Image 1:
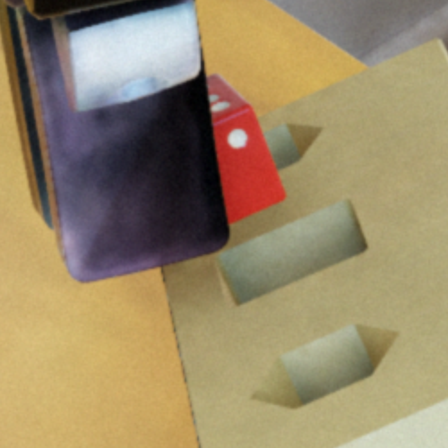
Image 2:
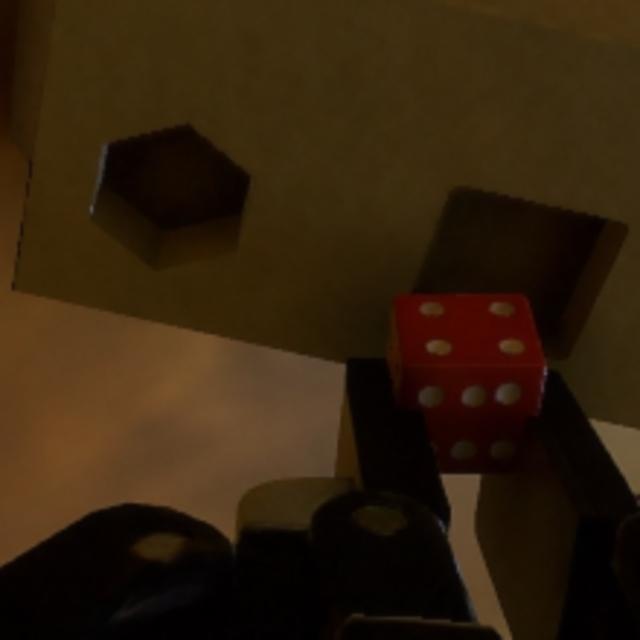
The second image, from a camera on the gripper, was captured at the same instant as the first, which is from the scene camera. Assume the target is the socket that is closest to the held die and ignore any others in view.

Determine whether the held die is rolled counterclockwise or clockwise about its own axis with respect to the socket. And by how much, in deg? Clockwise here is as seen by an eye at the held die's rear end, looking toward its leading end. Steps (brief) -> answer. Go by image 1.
Across its leading end, its midline runs from (173, 225) to (270, 181)
Matched to the socket, that would run from (171, 221) to (273, 185)
So it's rolled about 12° counterclockwise
Final answer: counterclockwise, 12°
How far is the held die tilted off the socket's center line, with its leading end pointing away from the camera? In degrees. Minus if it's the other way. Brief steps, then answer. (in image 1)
If it were straight, the held die would be seen about 70° from end-on
It's seen about 65° from end-on
Its rear end leans 70 - 65 = 5° towards the camera, so its leading end points away from the camera
Final answer: 5
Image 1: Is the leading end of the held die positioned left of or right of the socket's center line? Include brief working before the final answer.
Leading end at (222, 203), socket at (289, 253)
Gap along the axis ≈ 8.1 mm
Pushed straight in, it lands at (246, 255)
Its miss has a component of 40.0 px left
Scale that way ≈ 7.6 px/mm
Offset = 40.0 / 7.6 = 5.3 mm
Final answer: left
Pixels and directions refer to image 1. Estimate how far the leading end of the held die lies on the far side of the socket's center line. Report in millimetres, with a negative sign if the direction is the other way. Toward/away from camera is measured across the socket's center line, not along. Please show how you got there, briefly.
Image 1: leading end at (222, 203), socket at (289, 253)
Image 2: leading end at (452, 346), socket at (511, 276)
Let g be the gap along the axis, d the offset away from image 1's camera, and s the offset to the right in image 1
s ≈ -5.3 mm
In image 1 it looks 9.6 mm out along the axis: 0.93 g + 0.36 d = 9.6
In image 2 it looks -7.3 mm across the axis (right is positive): -0.94 d + 0.35 s = -7.3
Solving: g = 8.1 mm, d = 5.8 mm
Final answer: 5.8
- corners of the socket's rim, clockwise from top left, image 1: (213, 256), (349, 196), (369, 249), (227, 311)
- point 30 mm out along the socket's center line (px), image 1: (197, 53)
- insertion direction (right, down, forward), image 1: [0.37, 0.83, 0.41]
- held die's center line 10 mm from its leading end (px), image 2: (465, 397)
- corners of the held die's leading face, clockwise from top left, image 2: (389, 291), (526, 290), (512, 398), (381, 399)
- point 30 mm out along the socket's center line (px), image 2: (530, 446)
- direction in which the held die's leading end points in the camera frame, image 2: [0.00, -0.54, 0.84]
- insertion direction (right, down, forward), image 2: [0.10, -0.59, 0.80]
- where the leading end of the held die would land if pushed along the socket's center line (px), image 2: (450, 305)
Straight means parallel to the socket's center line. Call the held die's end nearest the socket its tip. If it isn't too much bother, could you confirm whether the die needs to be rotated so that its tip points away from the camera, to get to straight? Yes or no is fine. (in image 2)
No
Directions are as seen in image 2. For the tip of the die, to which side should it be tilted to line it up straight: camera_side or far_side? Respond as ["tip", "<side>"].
["tip", "camera_side"]
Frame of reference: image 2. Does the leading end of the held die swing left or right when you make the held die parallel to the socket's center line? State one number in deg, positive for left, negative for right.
-6
